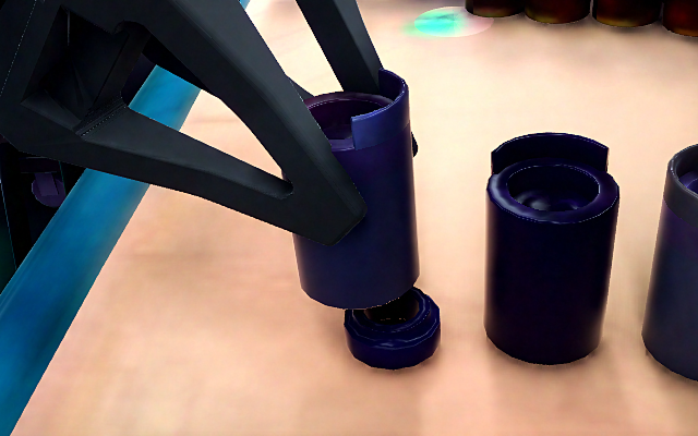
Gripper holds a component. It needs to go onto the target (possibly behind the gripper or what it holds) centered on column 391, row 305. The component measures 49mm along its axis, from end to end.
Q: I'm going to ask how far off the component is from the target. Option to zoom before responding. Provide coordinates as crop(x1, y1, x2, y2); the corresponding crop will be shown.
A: crop(140, 50, 500, 410)
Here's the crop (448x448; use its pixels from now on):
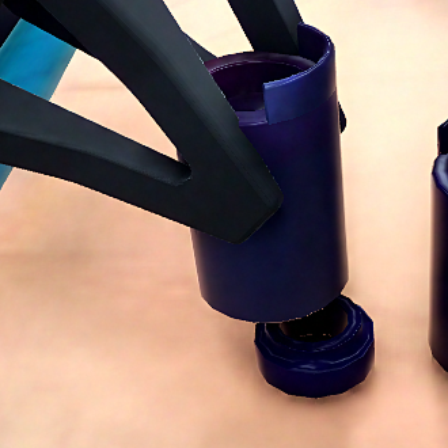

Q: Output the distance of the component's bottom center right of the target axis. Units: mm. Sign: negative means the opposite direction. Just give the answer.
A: -7.4

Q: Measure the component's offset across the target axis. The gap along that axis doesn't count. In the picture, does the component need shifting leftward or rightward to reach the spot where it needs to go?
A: It needs shifting rightward.

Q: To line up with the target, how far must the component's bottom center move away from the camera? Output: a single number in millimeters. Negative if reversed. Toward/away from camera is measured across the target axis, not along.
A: -1.2

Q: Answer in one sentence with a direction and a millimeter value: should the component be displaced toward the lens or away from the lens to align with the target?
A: It should be displaced 1.2 mm toward the lens.
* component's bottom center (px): (273, 277)
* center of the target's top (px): (313, 317)
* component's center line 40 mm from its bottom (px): (253, 99)
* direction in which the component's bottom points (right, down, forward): [0.10, 0.84, 0.53]
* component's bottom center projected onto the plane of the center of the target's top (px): (277, 316)
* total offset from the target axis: 7.5 mm
